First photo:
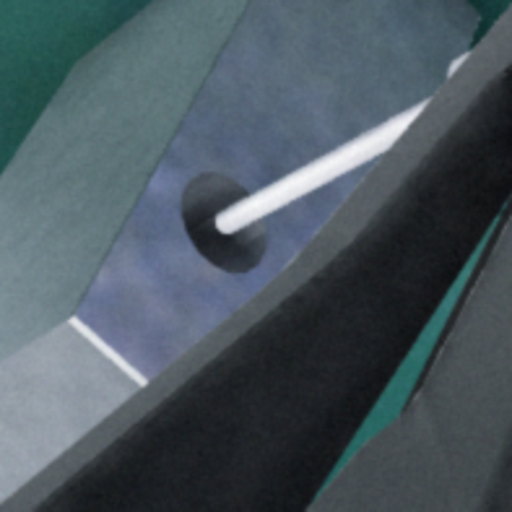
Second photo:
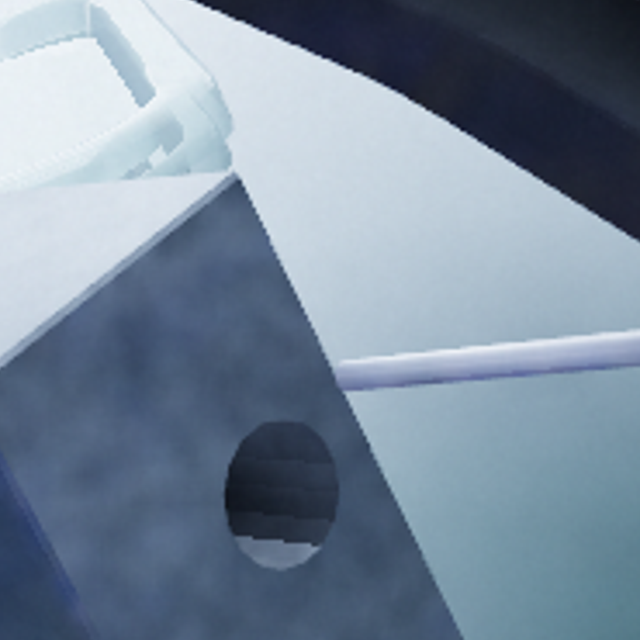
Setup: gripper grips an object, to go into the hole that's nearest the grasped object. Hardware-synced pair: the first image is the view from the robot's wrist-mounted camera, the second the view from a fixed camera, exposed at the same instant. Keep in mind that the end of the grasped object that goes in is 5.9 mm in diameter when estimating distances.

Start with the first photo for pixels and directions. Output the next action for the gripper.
Tilt the object's tail end 2.4° up in the image and 4.9° away from the camera, pivoting on its leading end. Move the object 10 mm away from the camera. Then push it straight in.
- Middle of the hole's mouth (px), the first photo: [224, 222]
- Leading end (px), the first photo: [222, 224]
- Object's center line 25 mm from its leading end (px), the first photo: [384, 135]
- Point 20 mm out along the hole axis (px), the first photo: [347, 144]
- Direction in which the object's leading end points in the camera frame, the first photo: [-0.59, 0.43, 0.69]
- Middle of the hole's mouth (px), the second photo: [282, 493]
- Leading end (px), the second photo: [343, 376]
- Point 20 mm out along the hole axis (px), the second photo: [478, 511]
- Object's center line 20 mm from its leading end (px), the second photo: [544, 358]
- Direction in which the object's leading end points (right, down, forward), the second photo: [-0.43, 0.06, 0.90]
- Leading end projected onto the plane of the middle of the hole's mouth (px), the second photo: [265, 374]
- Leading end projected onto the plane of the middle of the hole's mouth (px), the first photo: [171, 256]
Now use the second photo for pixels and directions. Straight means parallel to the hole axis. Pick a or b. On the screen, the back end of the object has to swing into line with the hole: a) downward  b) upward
a
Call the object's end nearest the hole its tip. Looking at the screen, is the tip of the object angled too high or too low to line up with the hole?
Too low
